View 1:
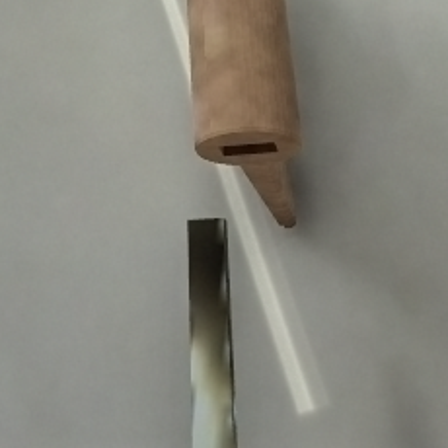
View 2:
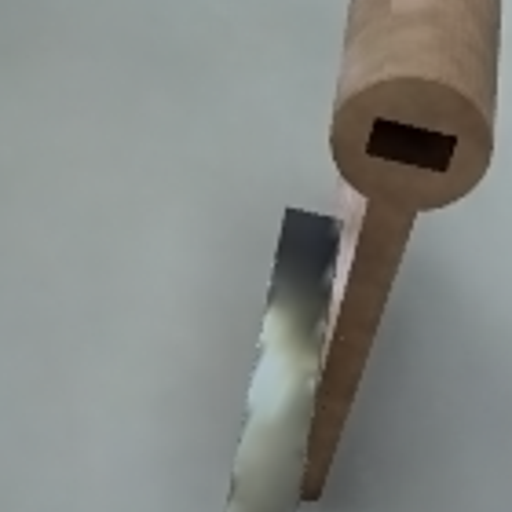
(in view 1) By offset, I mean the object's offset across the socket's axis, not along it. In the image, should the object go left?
No

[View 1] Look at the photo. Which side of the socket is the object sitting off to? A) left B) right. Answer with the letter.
A

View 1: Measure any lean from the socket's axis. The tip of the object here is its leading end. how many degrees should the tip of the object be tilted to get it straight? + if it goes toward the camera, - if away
+2°

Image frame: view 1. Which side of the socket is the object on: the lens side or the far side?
the far side

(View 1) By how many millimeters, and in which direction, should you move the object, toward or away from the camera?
6.8 mm toward the camera

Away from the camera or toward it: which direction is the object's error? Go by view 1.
Away from the camera.
